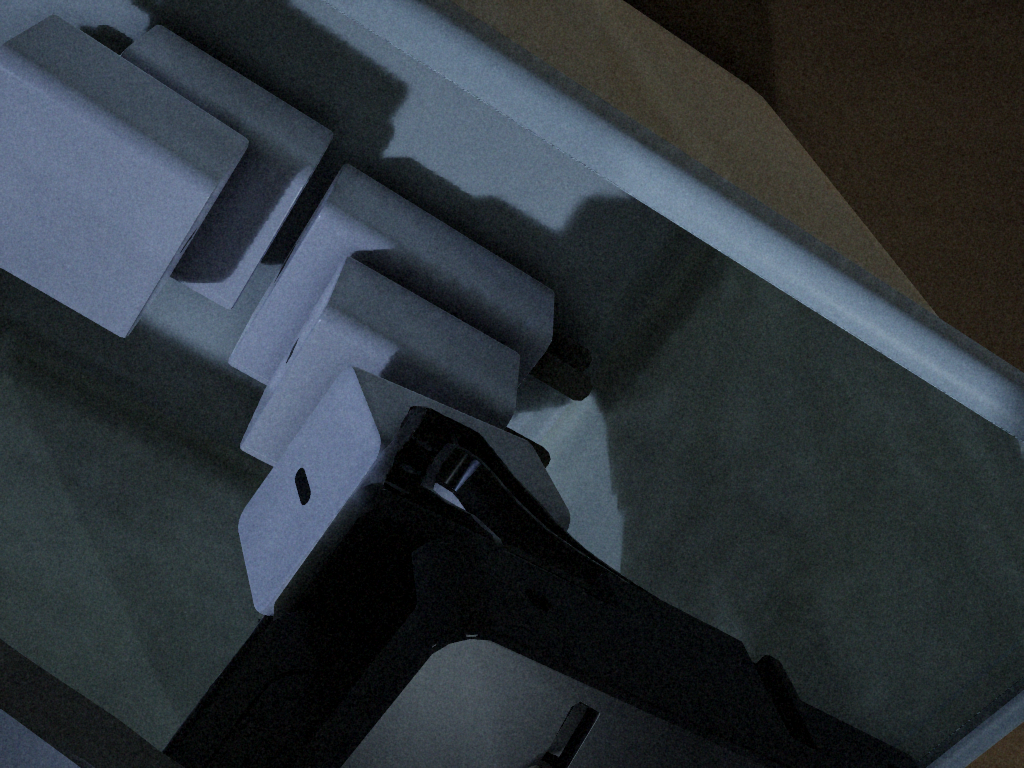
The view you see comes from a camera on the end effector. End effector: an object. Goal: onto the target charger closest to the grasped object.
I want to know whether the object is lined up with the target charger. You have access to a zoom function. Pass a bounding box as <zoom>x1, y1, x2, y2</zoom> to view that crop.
<zoom>140, 210, 610, 680</zoom>
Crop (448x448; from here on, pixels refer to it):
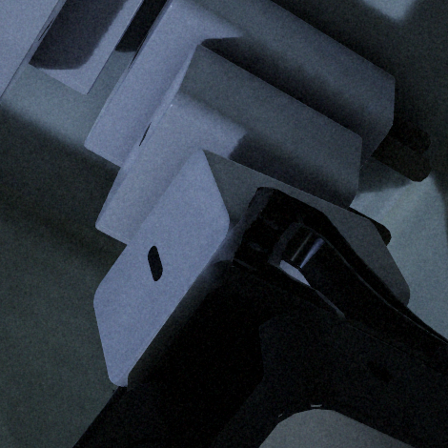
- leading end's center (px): (233, 253)
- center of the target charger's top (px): (222, 215)
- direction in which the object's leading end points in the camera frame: [-0.32, -0.56, 0.76]
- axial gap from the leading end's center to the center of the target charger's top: 14.1 mm
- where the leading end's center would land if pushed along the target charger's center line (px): (243, 213)

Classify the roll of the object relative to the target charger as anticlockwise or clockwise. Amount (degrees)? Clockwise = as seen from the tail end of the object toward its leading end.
clockwise, 5 degrees

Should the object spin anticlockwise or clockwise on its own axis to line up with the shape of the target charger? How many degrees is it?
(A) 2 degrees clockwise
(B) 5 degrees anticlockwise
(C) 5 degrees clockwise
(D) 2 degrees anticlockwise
B

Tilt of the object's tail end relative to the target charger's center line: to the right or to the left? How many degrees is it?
right, 22 degrees

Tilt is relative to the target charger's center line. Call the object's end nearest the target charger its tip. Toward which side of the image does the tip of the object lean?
Left

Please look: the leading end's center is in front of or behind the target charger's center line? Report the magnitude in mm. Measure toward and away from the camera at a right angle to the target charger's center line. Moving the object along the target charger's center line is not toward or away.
in front, 1.6 mm

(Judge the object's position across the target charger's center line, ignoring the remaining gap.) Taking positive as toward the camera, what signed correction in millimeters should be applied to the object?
-1.6 mm
